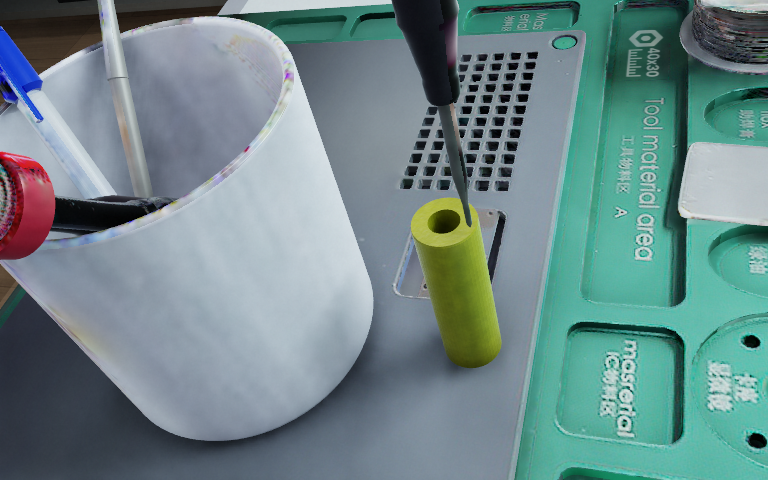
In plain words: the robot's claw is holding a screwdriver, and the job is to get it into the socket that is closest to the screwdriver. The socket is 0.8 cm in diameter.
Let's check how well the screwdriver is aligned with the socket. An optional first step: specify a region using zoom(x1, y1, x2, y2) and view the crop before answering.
zoom(390, 110, 570, 290)
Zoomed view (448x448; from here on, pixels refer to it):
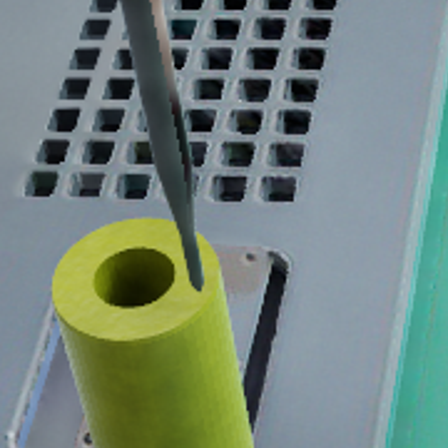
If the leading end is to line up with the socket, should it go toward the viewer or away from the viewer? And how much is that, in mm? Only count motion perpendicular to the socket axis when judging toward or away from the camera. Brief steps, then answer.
Leading end at [199, 291], socket at [134, 277]
Gap along the axis ≈ 0.9 mm
Pushed straight in, it lands at [200, 297]
Its miss has a component of 33.8 px toward the viewer
Scale that way ≈ 7.56 px/mm
Offset = 33.8 / 7.56 = 4.5 mm
=> 4.5 mm away
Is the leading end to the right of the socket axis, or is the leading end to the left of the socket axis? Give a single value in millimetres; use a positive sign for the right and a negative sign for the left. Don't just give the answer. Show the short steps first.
Leading end at [199, 291], socket at [134, 277]
Gap along the axis ≈ 0.9 mm
Pushed straight in, it lands at [200, 297]
Its miss has a component of 60.5 px to the right
Scale that way ≈ 10.61 px/mm
Offset = 60.5 / 10.61 = 5.7 mm
=> 5.7
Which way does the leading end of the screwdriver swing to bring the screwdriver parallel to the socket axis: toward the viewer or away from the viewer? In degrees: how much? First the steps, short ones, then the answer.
If it were straight, the screwdriver would be seen about 44° from end-on
It's seen about 51° from end-on
Its tail end leans 51 - 44 = 7° away from the viewer, so its leading end points toward the viewer
=> 7° away
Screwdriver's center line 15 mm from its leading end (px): [173, 161]
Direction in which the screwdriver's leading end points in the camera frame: [0.22, 0.75, 0.62]
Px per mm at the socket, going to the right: 10.5
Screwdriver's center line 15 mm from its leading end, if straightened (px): [175, 174]
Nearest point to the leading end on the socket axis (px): [132, 271]
